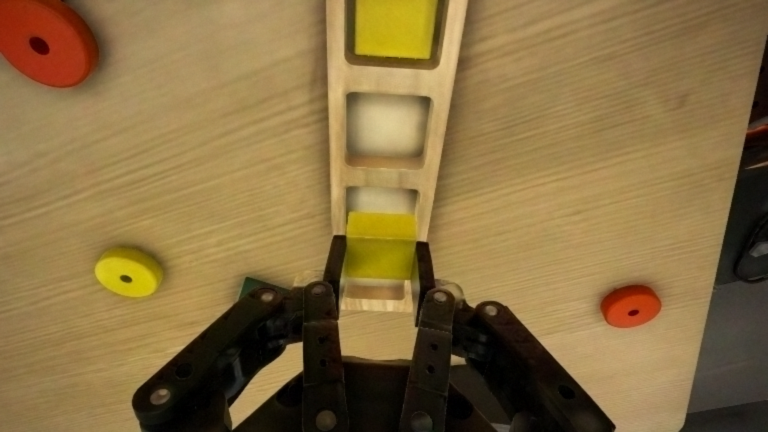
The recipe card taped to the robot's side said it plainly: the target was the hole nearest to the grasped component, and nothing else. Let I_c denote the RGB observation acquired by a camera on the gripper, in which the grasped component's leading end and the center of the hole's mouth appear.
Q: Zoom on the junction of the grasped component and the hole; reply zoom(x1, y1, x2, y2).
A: zoom(310, 130, 460, 280)
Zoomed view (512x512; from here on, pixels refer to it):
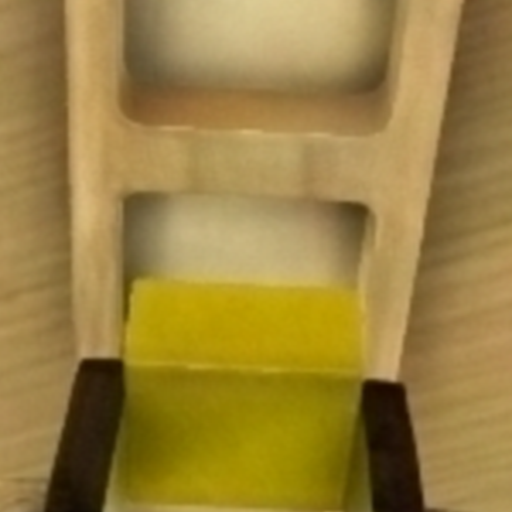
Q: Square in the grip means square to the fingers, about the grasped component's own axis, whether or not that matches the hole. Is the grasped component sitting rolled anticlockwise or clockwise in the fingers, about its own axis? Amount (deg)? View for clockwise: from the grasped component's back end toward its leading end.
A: Anticlockwise, 0.9 degrees
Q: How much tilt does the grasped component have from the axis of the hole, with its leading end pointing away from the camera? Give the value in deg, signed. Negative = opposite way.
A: -5.2
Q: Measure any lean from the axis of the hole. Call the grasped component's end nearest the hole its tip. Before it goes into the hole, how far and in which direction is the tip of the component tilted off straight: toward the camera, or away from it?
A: 5.2° toward the camera
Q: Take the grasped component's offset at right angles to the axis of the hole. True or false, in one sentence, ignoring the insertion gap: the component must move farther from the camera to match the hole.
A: True, it must move farther from the camera.
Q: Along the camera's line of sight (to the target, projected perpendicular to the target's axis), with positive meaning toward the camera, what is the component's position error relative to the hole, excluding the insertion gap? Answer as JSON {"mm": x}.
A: {"mm": 5.2}
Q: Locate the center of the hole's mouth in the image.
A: (241, 296)
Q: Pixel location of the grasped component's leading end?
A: (242, 355)
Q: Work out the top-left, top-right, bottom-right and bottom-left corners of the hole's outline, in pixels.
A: (117, 190), (380, 203), (352, 391), (116, 381)
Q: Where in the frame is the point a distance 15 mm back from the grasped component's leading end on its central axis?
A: (239, 435)
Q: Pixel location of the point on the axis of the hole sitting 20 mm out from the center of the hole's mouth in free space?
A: (241, 384)
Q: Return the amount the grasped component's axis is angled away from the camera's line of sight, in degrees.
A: 47.8 degrees
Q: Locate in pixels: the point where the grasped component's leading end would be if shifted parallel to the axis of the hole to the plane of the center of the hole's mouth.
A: (242, 271)
